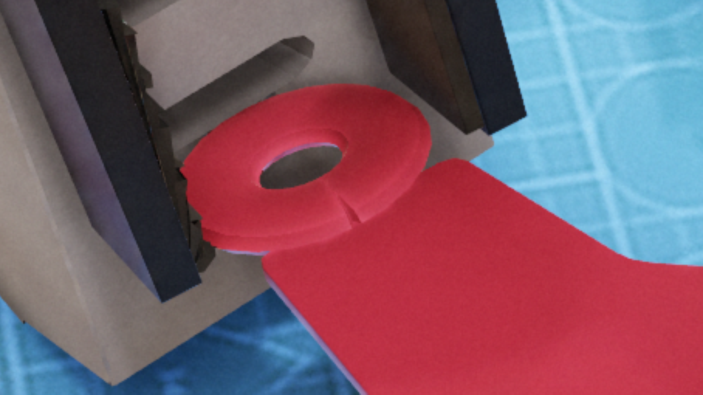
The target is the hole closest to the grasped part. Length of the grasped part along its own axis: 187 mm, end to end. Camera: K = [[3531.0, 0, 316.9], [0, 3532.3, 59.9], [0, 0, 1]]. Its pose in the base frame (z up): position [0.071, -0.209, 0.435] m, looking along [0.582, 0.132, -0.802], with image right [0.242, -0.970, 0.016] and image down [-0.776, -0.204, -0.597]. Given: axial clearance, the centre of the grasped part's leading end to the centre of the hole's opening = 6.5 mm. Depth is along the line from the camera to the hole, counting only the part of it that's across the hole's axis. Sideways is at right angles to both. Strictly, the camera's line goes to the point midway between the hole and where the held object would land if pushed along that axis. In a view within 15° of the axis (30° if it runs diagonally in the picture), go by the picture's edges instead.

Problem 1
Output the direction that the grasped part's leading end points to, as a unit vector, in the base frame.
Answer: [0.57, 0.72, -0.40]
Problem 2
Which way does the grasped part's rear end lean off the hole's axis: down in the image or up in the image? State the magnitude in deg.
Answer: Down, 2°
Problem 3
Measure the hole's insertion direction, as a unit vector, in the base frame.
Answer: [0.56, 0.69, -0.46]
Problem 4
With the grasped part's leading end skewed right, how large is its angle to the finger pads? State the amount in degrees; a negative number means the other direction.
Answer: -9
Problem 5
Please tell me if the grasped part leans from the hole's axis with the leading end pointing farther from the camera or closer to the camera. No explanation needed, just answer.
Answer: Closer
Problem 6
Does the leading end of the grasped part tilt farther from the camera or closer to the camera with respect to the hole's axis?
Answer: Closer
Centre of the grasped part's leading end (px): [229, 121]
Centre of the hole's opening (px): [206, 109]
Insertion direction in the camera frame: [-0.55, -0.30, 0.78]
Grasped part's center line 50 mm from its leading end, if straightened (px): [421, 236]
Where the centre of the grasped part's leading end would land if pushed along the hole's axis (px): [207, 108]
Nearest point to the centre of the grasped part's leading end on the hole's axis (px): [229, 122]
